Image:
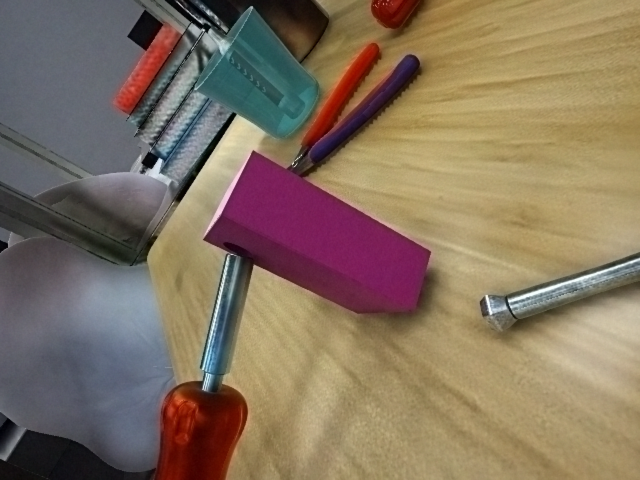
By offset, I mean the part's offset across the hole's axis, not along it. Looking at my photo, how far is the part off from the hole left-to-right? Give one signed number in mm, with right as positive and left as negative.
+1.9 mm

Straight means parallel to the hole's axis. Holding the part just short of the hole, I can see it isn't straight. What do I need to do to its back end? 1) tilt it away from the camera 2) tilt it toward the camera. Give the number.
2

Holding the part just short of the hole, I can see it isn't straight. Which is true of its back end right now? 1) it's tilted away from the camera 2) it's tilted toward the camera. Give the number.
1

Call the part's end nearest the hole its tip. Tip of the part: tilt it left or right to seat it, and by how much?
Right by 12.1°

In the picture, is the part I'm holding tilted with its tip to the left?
Yes

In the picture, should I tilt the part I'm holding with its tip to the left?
No
